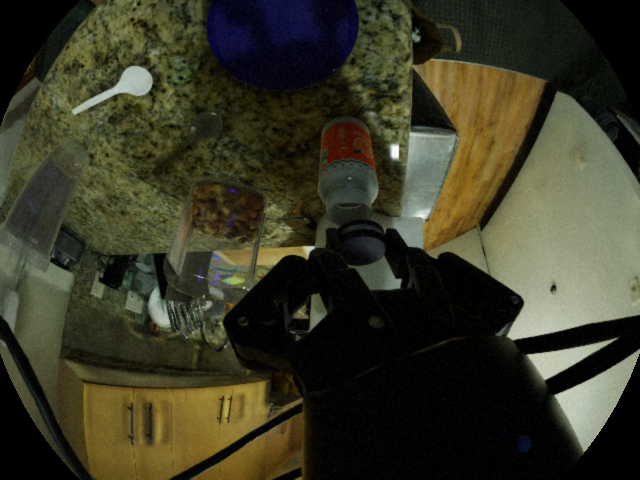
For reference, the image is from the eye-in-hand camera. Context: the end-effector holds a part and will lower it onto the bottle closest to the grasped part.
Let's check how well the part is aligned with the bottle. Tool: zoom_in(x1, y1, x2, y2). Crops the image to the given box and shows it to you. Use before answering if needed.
zoom_in(300, 160, 410, 270)
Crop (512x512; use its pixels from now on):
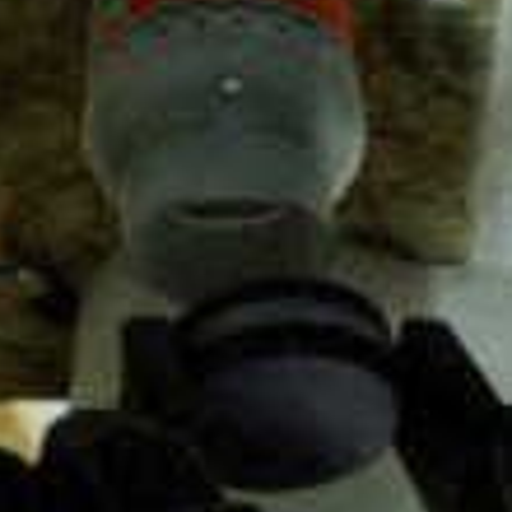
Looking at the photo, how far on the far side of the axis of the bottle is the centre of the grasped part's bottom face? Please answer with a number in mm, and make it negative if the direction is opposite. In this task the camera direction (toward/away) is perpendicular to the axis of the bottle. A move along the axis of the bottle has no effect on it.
9.6
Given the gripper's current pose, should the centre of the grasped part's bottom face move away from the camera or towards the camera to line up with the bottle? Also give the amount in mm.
9.6 mm towards
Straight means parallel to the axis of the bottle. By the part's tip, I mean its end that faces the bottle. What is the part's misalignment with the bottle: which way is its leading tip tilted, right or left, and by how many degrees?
Left, 4 degrees
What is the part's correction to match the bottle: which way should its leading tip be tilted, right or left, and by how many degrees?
Right, 4 degrees
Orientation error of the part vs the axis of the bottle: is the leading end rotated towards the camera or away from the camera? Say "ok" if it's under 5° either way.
away
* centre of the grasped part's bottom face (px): [275, 358]
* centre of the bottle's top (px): [228, 255]
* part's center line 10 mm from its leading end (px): [281, 405]
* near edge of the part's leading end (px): [272, 274]
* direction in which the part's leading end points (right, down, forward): [0.01, -0.77, 0.64]
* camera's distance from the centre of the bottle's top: 18.1 cm
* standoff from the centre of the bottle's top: 14.3 mm
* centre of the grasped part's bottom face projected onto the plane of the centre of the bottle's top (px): [272, 285]
